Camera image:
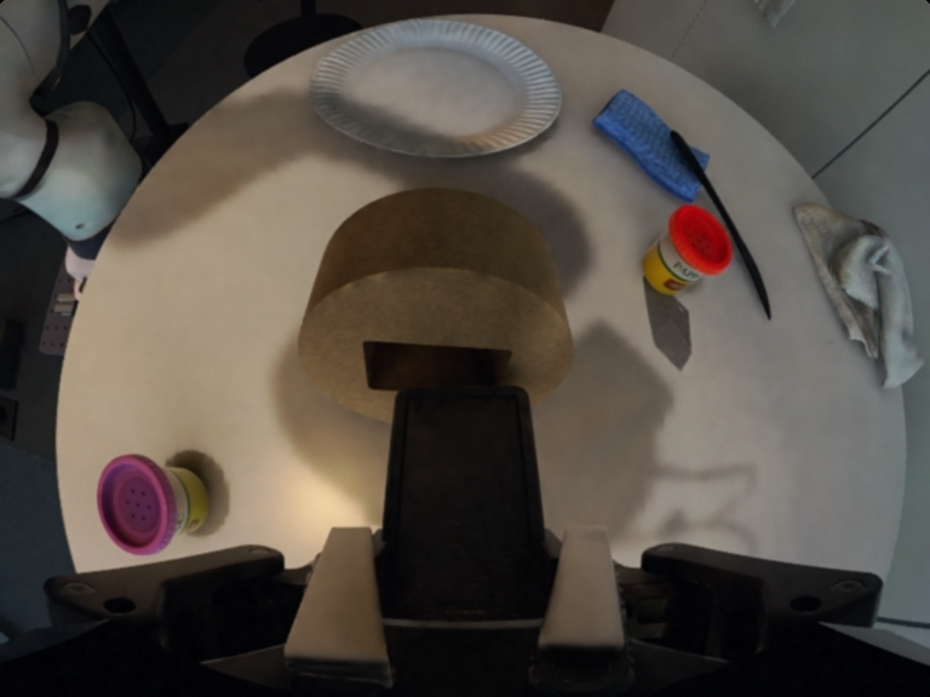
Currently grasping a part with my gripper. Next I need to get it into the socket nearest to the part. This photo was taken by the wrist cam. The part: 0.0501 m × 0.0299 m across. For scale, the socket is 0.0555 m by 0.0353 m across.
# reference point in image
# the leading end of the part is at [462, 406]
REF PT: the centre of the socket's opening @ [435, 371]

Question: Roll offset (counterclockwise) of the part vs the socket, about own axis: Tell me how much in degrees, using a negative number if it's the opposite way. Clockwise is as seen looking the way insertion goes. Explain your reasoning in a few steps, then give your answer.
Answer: Across its leading end, its midline runs from [404, 406] to [519, 405]
Matched to the socket, that would run from [404, 402] to [518, 410]
So it's rolled about 8° counterclockwise
=> 8
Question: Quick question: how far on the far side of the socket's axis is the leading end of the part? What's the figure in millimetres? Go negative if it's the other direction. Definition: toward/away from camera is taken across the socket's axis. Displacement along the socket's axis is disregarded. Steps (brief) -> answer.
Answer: Leading end at [462, 406], socket at [435, 371]
Gap along the axis ≈ 10.7 mm
Pushed straight in, it lands at [461, 384]
Its miss has a component of 12.4 px away from the camera
Scale that way ≈ 1.29 px/mm
Offset = 12.4 / 1.29 = 9.6 mm
=> 9.6
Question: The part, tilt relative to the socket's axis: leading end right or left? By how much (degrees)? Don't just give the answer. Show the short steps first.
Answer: Leading end at [462, 406]
50 mm back along its center line: [463, 526]
If it were straight, that would be at [464, 530]
The difference has a component of 2.0 px left
At about 2.9 px/mm, that's 2.0 / 2.9 = 0.7 mm
Its tail end leans asin(0.7 / 50) = 1° that way, so its leading end points right
=> right, 1°
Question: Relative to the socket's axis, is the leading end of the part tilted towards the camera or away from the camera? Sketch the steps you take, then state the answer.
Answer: If it were straight, the part would be seen about 62° from end-on
It's seen about 56° from end-on
Its tail end leans 62 - 56 = 6° towards the camera, so its leading end points away from the camera
=> away
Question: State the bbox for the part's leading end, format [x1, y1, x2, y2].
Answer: [400, 384, 523, 425]
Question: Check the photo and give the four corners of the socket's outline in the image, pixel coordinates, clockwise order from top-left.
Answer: [362, 340], [513, 350], [494, 396], [368, 389]
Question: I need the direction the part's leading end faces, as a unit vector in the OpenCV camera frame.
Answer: [-0.01, -0.74, 0.67]
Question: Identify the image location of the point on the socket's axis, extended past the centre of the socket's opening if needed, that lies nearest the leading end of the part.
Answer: [434, 395]
